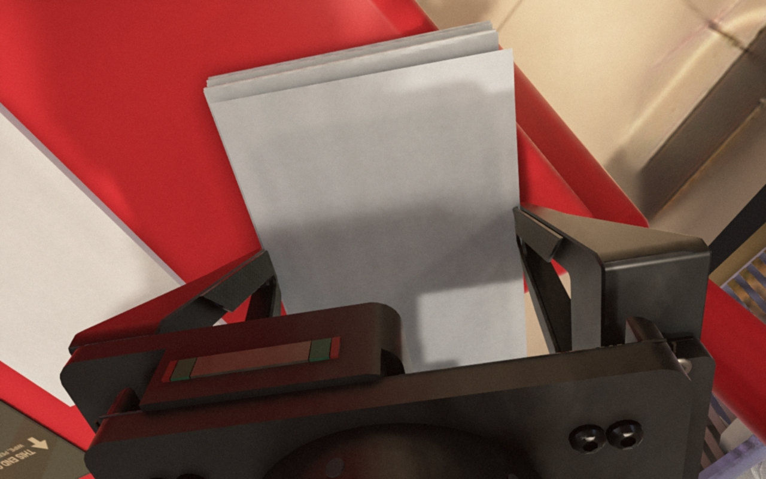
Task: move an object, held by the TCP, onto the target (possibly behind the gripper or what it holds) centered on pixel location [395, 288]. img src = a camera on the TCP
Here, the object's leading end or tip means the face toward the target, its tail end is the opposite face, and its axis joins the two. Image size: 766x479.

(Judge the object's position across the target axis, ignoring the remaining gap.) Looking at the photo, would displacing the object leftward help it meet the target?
Yes

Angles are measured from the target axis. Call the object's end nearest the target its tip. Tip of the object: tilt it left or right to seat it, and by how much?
Left by 6°

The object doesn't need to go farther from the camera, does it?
No, it doesn't.

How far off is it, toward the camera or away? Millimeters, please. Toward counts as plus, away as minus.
-6 mm

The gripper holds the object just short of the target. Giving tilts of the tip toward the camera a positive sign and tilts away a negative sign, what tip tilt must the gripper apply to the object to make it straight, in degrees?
+3°

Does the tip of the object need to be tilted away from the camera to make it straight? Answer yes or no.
no

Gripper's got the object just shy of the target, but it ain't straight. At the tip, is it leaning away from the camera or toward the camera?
Away
